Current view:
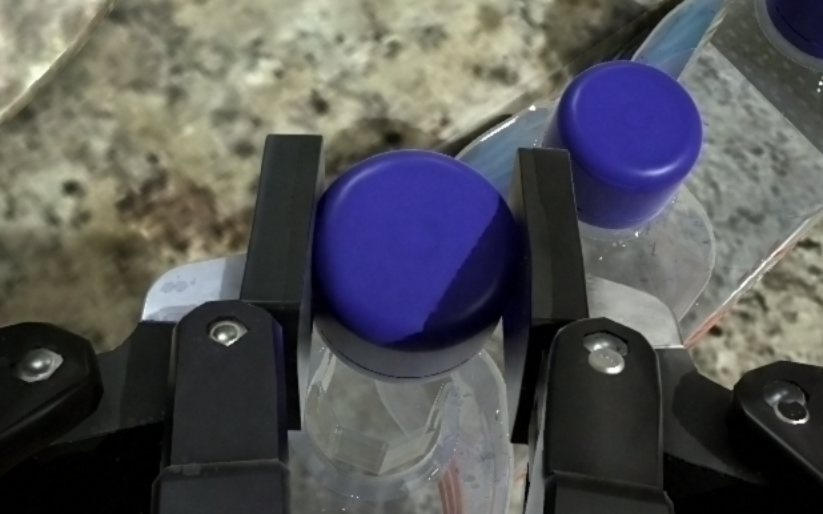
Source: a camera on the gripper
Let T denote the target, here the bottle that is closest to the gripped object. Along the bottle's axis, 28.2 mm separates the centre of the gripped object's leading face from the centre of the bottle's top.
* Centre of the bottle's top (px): [383, 382]
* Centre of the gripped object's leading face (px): [404, 289]
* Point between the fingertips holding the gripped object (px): [412, 202]
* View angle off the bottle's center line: 18 degrees
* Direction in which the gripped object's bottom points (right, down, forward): [-0.08, 0.37, 0.93]
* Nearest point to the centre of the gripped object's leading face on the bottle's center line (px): [400, 324]
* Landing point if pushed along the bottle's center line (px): [387, 351]
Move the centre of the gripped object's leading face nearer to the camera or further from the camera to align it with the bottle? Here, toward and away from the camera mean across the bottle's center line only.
Nearer
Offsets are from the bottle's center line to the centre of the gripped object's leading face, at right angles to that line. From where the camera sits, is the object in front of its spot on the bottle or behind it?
behind
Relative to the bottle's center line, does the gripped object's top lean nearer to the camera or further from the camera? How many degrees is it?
3 degrees nearer
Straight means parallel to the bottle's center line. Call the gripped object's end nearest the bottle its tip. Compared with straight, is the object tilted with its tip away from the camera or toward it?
It's tilted with its tip away from the camera.
